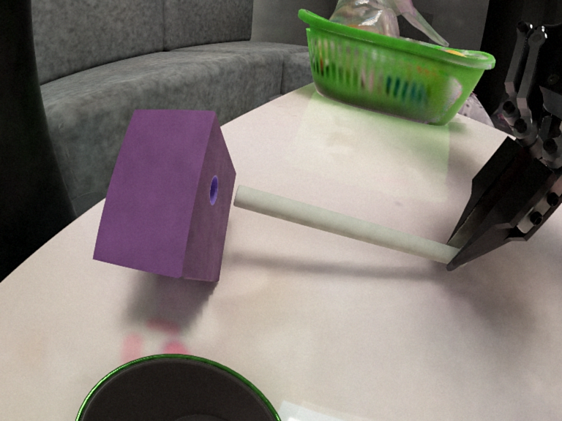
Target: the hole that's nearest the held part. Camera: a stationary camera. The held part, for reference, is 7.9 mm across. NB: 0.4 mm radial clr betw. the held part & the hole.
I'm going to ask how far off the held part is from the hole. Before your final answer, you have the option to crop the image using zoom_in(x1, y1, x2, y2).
zoom_in(200, 130, 330, 260)
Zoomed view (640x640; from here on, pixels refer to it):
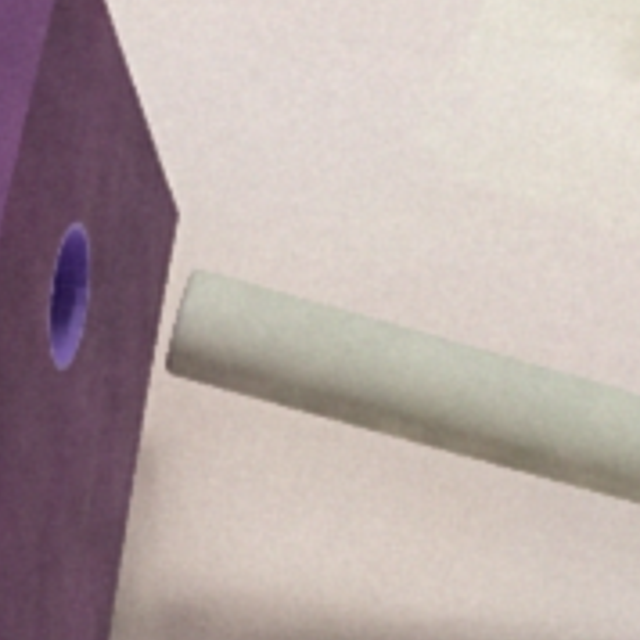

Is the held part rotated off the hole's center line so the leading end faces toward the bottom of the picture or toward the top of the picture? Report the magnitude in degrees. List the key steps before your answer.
Leading end at (178, 319)
30 mm back along its center line: (572, 430)
If it were straight, that would be at (594, 367)
The difference has a component of 66.3 px toward the bottom of the picture
At about 13.76 px/mm, that's 66.3 / 13.76 = 4.8 mm
Its back end leans asin(4.8 / 30) = 9° that way, so its leading end points toward the top of the picture
Answer: up, 9°

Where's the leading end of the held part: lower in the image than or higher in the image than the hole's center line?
lower

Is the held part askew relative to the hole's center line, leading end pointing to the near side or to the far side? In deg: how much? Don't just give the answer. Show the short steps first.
If it were straight, the held part would be seen about 80° from end-on
It's seen about 87° from end-on
Its back end leans 87 - 80 = 7° to the far side, so its leading end points to the near side
Answer: near side, 7°

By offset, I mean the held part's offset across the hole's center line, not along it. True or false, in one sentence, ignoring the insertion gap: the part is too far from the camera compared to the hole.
True, it is too far from the camera.

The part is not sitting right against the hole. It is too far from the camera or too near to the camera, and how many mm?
Too far from the camera, by 11.5 mm.

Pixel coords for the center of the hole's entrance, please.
(70, 295)

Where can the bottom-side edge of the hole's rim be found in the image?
(62, 364)

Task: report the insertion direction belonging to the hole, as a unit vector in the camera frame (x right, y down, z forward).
[-0.99, -0.12, 0.02]

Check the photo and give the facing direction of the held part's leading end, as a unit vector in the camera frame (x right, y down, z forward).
[-0.96, -0.27, -0.11]

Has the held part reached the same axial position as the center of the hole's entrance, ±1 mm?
no

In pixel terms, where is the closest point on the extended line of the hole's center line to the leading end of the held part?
(147, 304)

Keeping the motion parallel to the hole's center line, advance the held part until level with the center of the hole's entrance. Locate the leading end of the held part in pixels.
(109, 312)
